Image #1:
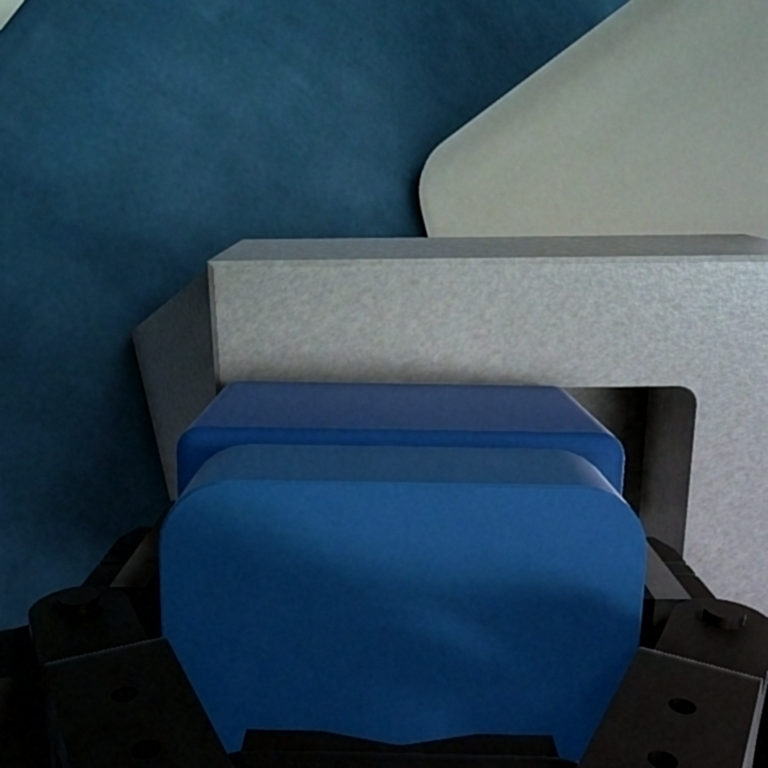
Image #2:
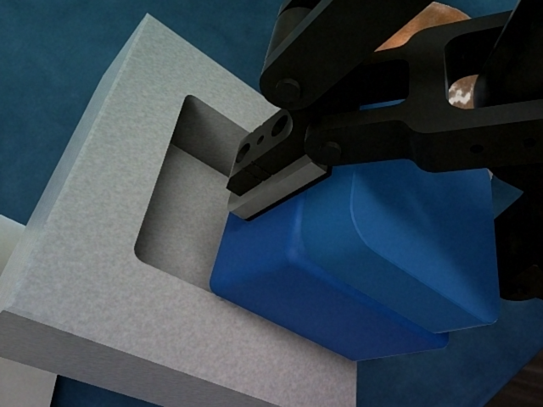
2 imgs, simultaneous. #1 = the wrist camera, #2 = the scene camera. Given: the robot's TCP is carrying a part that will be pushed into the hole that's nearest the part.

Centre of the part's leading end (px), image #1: [392, 548]
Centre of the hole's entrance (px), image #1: [511, 553]
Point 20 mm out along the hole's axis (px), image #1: [528, 605]
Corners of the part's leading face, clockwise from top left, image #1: [220, 380], [571, 385], [551, 703], [226, 699]
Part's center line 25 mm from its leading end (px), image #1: [395, 606]
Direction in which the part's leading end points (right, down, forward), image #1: [-0.01, -0.19, 0.98]
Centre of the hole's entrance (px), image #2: [248, 211]
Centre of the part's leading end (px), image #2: [304, 244]
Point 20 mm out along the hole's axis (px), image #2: [285, 187]
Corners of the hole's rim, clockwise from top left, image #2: [187, 91], [324, 182], [312, 338], [130, 256]
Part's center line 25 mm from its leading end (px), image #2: [356, 222]
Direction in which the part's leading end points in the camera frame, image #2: [-0.62, 0.34, 0.71]
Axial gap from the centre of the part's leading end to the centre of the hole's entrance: 3.5 mm
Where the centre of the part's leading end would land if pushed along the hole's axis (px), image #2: [297, 247]
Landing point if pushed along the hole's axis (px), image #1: [392, 540]
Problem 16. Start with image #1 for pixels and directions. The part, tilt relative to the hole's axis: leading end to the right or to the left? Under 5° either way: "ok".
ok
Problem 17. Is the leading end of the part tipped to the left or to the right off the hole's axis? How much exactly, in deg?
1° left
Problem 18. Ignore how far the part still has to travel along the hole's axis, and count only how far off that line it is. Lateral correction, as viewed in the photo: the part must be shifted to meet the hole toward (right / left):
Right
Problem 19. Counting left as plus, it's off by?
22.7 mm
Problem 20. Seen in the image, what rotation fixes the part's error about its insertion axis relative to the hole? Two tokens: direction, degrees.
anticlockwise 2
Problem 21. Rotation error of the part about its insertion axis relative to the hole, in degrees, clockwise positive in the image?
+2
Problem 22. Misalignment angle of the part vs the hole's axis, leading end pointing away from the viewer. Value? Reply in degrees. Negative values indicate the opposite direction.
4
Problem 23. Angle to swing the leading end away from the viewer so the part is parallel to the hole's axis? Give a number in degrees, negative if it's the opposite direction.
-4
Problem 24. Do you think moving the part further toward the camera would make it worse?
Yes
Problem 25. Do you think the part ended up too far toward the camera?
Yes
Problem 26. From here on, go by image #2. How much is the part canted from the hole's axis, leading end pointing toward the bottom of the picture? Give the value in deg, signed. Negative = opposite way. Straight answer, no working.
-2
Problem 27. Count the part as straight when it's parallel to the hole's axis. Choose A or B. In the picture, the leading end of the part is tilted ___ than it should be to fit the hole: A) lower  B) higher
B
